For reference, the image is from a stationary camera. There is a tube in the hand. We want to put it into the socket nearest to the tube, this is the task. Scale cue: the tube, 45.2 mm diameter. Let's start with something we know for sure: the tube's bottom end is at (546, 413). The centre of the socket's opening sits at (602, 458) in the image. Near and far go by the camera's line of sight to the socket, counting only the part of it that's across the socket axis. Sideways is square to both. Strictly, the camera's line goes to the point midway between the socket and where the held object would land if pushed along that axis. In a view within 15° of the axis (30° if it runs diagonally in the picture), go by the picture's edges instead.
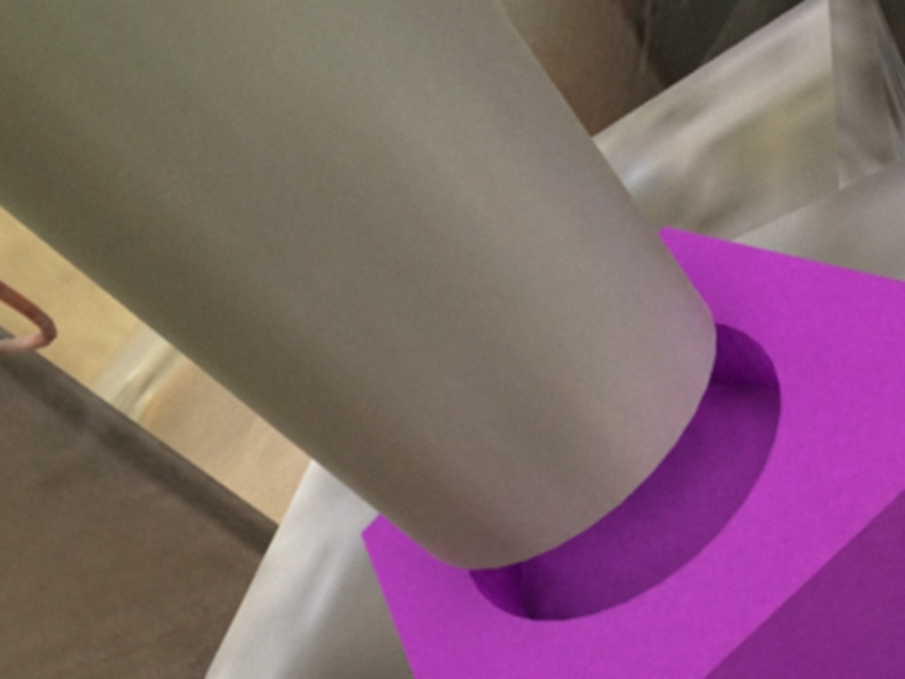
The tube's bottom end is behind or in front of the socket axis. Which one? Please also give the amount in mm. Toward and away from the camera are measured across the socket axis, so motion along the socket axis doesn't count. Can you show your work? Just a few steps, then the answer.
Bottom at (546, 413), socket at (602, 458)
Gap along the axis ≈ 8.8 mm
Pushed straight in, it lands at (586, 455)
Its miss has a component of 12.4 px away from the viewer
Scale that way ≈ 4.53 px/mm
Offset = 12.4 / 4.53 = 2.7 mm
Final answer: behind, 2.7 mm
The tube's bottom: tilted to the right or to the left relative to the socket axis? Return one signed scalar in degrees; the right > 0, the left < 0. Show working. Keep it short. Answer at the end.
Bottom at (546, 413)
50 mm back along its center line: (228, 74)
If it were straight, that would be at (226, 76)
The difference has a component of 4.0 px to the right
At about 10.93 px/mm, that's 4.0 / 10.93 = 0.4 mm
Its upper end leans asin(0.4 / 50) = 0° that way
Final answer: 0
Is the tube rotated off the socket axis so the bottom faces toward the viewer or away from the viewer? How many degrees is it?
0°
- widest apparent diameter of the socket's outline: 373 px
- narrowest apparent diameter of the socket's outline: 222 px
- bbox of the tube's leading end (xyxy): [412, 279, 715, 568]
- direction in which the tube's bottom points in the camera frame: [0.64, 0.59, 0.49]
